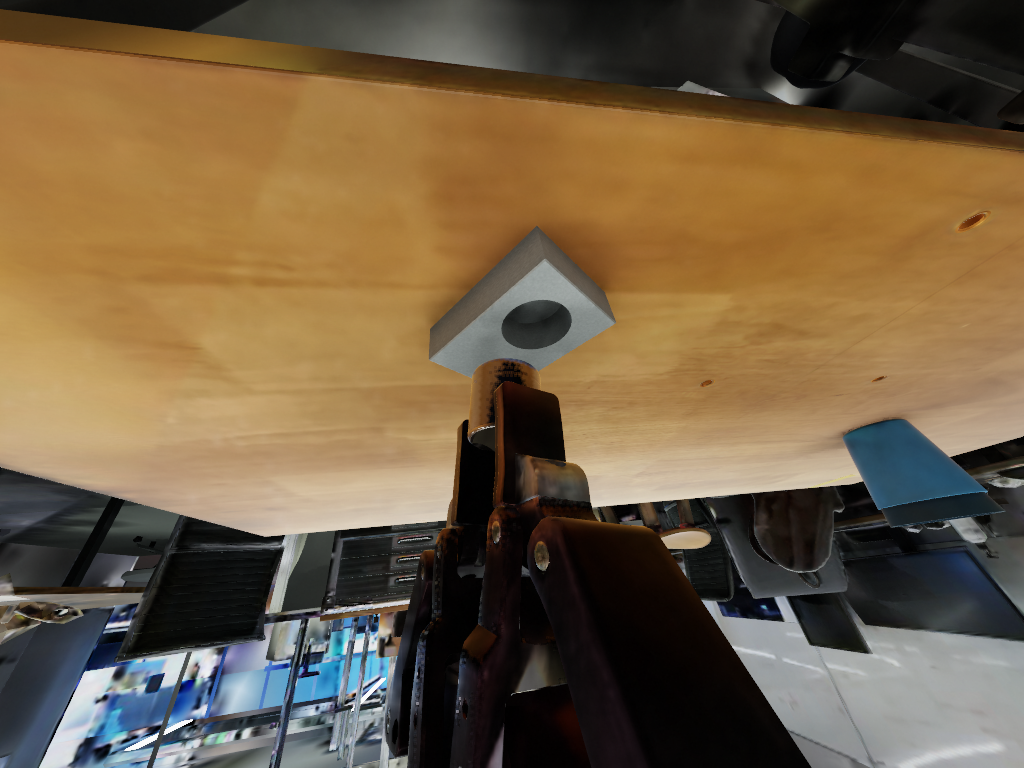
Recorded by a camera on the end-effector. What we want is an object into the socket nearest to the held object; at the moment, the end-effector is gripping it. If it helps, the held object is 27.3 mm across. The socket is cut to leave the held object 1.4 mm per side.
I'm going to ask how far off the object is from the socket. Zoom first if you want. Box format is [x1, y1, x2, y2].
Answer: [440, 230, 650, 440]
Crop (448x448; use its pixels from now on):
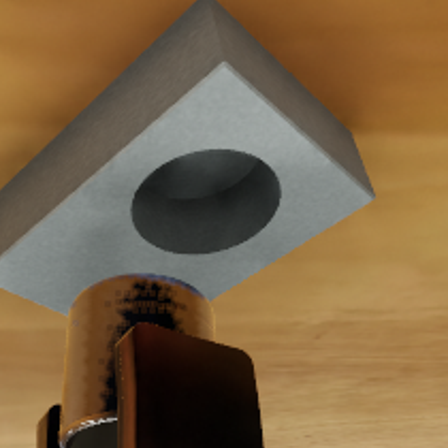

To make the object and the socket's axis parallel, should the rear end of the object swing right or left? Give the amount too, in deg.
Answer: right, 6°

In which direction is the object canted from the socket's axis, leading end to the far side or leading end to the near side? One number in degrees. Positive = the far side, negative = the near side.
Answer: 0

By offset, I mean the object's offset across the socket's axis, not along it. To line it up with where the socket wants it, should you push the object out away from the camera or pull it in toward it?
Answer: Pull in

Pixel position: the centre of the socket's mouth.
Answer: [205, 206]

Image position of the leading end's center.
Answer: [141, 310]

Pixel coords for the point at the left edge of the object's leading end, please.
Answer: [72, 315]

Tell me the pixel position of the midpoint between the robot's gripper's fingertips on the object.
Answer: [136, 386]

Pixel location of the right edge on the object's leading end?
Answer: [212, 305]

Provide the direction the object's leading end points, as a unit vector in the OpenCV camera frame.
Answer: [0.00, -0.85, 0.53]

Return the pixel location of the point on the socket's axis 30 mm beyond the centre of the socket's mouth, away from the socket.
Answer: [230, 333]

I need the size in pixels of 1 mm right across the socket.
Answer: 5.0

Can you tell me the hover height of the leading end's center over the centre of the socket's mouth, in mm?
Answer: 20 mm

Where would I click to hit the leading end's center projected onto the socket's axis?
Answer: [221, 288]

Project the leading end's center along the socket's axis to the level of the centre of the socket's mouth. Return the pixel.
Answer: [132, 229]
